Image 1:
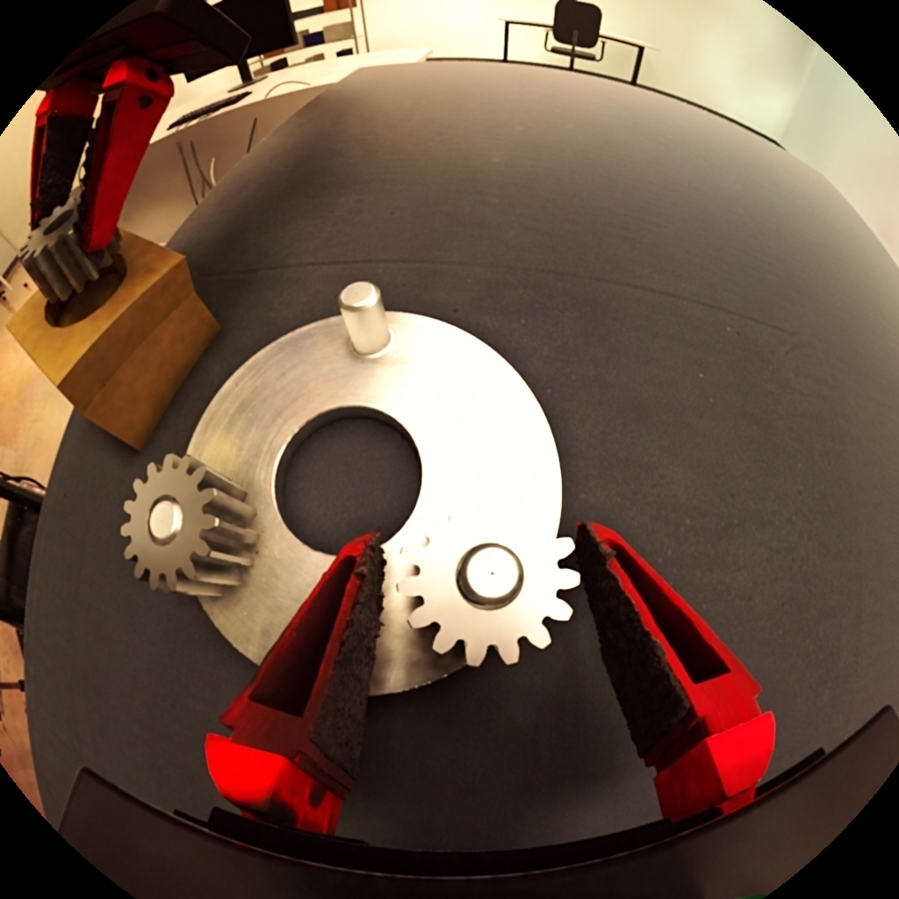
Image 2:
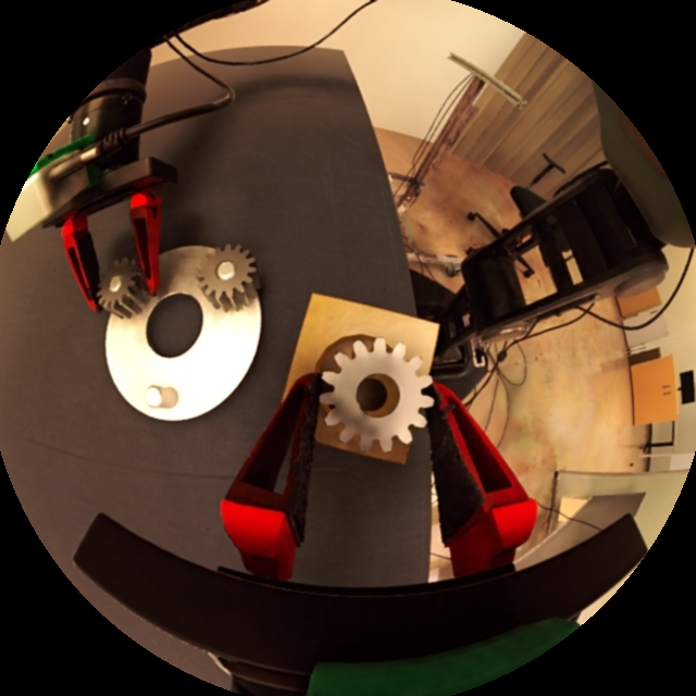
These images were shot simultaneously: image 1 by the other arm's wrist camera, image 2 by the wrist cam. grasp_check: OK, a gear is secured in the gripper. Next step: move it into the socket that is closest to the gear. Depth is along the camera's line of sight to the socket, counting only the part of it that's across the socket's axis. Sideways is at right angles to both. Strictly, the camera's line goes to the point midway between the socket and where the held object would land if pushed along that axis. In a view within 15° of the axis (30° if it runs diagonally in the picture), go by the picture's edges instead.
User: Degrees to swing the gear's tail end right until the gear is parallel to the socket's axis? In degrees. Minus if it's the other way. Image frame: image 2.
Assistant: -5
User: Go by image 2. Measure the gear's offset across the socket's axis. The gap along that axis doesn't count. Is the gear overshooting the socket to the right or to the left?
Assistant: right
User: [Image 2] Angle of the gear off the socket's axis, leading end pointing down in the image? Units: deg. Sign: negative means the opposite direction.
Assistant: 3
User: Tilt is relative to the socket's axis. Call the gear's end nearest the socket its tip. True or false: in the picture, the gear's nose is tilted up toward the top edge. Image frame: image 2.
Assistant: False
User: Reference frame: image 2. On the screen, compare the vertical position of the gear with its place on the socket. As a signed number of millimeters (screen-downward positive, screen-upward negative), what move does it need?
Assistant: -7 mm
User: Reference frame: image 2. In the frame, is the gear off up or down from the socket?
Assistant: down
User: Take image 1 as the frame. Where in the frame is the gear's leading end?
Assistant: (82, 265)
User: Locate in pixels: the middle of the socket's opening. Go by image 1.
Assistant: (84, 286)
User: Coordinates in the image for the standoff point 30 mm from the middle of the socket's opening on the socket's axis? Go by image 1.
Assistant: (58, 232)
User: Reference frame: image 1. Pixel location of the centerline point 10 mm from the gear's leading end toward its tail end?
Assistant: (72, 248)
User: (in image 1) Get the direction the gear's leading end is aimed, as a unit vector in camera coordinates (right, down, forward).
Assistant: [-0.19, 0.38, 0.91]
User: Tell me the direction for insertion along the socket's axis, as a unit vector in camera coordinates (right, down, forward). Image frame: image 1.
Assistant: [-0.28, 0.39, 0.87]
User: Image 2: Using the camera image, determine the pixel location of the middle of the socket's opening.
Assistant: (358, 379)
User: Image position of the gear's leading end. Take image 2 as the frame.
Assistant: (370, 394)
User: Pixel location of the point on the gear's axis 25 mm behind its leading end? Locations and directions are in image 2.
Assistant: (378, 395)
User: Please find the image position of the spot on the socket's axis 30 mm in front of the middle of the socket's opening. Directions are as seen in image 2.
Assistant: (356, 379)
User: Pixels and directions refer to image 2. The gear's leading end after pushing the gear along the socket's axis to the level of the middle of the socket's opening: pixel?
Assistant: (370, 394)
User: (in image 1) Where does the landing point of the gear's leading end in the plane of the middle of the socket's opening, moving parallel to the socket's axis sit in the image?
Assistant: (86, 274)
